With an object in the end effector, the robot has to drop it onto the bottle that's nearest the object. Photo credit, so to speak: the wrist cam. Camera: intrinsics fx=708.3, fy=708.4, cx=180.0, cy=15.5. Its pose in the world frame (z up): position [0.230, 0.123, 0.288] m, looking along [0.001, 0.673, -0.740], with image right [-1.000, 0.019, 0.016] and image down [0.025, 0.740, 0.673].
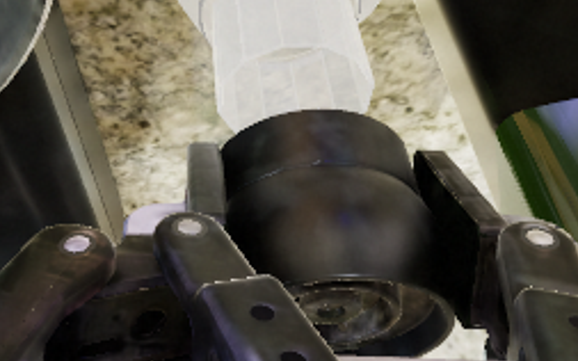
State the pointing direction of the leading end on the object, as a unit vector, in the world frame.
[-0.01, -0.01, -1.00]

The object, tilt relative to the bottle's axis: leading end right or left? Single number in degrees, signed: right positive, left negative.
+1

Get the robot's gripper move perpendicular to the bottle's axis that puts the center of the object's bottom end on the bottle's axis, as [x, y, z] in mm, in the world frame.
[0.7, -2.1, 0.0]

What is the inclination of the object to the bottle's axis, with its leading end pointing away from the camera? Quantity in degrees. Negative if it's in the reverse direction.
0

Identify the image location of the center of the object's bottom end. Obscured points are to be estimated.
(308, 170)

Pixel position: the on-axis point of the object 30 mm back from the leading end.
(327, 290)

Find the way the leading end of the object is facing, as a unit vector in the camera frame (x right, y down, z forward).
[0.00, -0.68, 0.74]

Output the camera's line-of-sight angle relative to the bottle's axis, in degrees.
50°

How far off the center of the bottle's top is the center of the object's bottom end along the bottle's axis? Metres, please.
0.0215 m

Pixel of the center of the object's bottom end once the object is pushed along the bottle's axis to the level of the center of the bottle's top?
(296, 102)

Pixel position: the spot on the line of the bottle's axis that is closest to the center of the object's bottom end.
(306, 165)
